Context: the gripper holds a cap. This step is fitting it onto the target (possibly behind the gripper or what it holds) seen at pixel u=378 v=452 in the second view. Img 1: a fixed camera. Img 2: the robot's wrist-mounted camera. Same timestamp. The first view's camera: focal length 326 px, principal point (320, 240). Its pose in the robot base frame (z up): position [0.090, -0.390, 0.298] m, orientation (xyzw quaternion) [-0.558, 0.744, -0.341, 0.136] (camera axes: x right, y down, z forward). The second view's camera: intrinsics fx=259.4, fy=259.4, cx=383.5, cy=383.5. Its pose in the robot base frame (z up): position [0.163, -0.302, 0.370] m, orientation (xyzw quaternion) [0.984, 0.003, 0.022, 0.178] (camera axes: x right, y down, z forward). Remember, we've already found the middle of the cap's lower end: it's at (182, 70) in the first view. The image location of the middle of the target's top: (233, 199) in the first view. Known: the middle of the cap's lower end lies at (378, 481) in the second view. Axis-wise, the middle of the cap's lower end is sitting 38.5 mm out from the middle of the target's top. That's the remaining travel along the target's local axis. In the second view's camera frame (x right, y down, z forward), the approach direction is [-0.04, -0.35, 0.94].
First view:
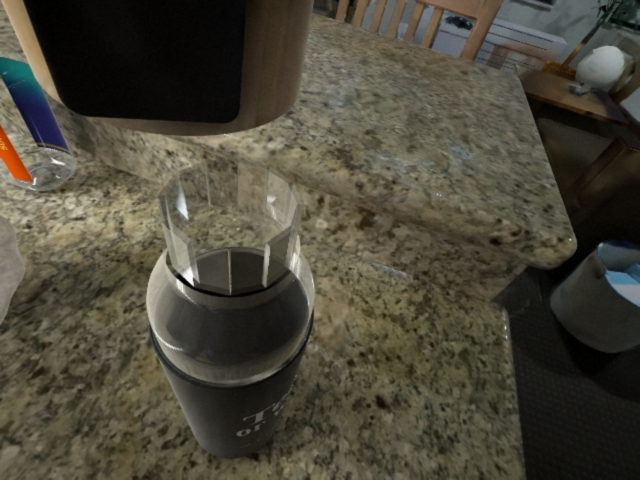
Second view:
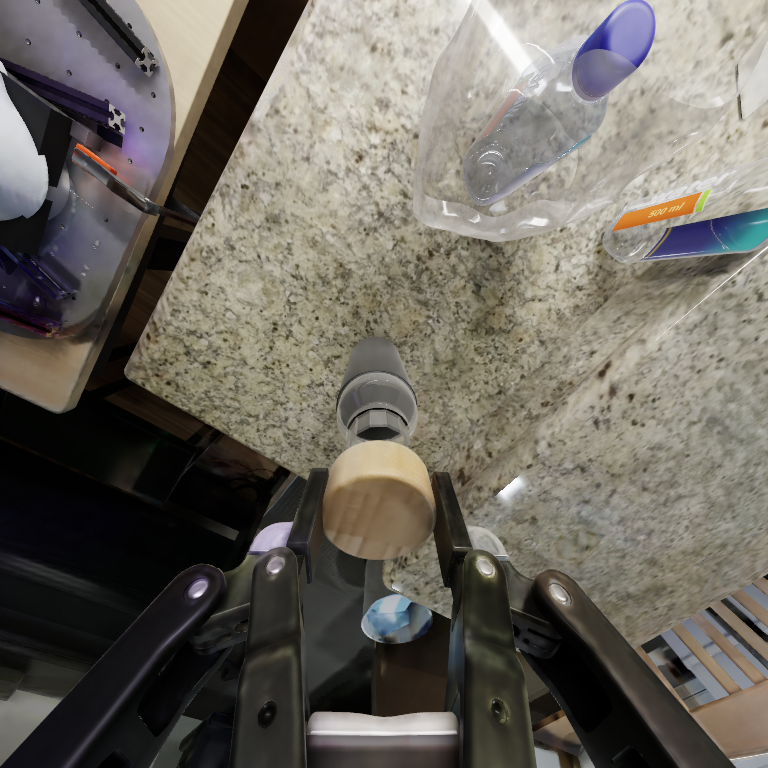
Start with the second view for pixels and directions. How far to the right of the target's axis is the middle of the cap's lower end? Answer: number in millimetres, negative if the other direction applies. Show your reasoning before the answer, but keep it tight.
Leading end at (378, 481), target at (378, 452)
Gap along the axis ≈ 38.5 mm
Pushed straight on, it lands at (377, 439)
Its miss has a component of 1.2 px to the left
Scale that way ≈ 1.56 px/mm
Offset = 1.2 / 1.56 = 0.8 mm
Answer: -0.8
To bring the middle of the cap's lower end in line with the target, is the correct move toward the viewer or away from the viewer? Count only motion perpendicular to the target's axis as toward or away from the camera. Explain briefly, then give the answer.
The second view: leading end at (378, 481), target at (378, 452)
The first view: leading end at (182, 70), target at (233, 199)
Let g be the gap along the axis, d the offset away from the second view's camera, and s the offset to the right in the second view
s ≈ -0.8 mm
In the second view it looks 13.8 mm out along the axis: 0.58 g + 0.81 d = 13.8
In the first view it looks -10.0 mm across the axis (right is positive): 0.98 d - 0.21 s = -10.0
Solving: g = 38.3 mm, d = -10.4 mm
Answer: Away
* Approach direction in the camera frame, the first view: [-0.18, 0.66, 0.73]
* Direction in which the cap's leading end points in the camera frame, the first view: [-0.20, 0.64, 0.74]
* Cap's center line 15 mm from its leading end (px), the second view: (378, 505)
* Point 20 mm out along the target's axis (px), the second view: (379, 473)
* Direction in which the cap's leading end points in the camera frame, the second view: [-0.02, -0.37, 0.93]
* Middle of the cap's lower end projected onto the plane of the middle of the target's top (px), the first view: (199, 205)
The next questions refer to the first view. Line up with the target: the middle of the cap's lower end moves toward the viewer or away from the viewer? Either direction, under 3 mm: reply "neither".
neither
